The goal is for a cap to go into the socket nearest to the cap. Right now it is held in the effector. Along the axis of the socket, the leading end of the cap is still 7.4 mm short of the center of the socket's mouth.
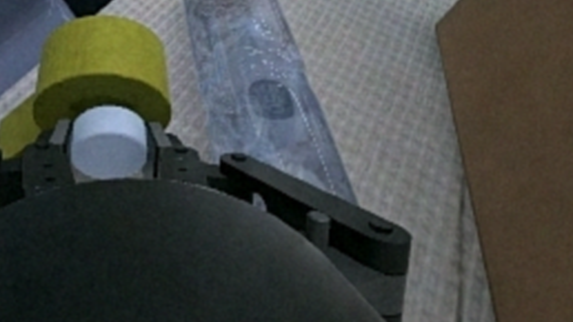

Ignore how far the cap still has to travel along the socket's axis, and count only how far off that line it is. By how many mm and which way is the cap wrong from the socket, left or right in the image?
3.0 mm right

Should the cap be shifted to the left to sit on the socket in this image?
Yes

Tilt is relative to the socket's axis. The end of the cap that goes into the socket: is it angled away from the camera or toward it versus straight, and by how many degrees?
Away from the camera, 9°

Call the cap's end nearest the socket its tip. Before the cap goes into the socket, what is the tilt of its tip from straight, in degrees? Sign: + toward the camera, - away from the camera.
-9°

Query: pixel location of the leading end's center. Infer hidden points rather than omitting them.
(108,129)

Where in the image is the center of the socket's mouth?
(102,117)

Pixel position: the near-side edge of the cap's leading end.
(109,104)

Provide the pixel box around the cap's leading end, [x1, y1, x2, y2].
[72, 104, 145, 152]

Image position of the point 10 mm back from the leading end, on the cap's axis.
(108,148)

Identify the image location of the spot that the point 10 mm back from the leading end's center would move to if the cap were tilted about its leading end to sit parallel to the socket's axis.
(108,150)

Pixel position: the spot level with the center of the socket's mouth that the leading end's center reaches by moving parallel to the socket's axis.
(109,115)
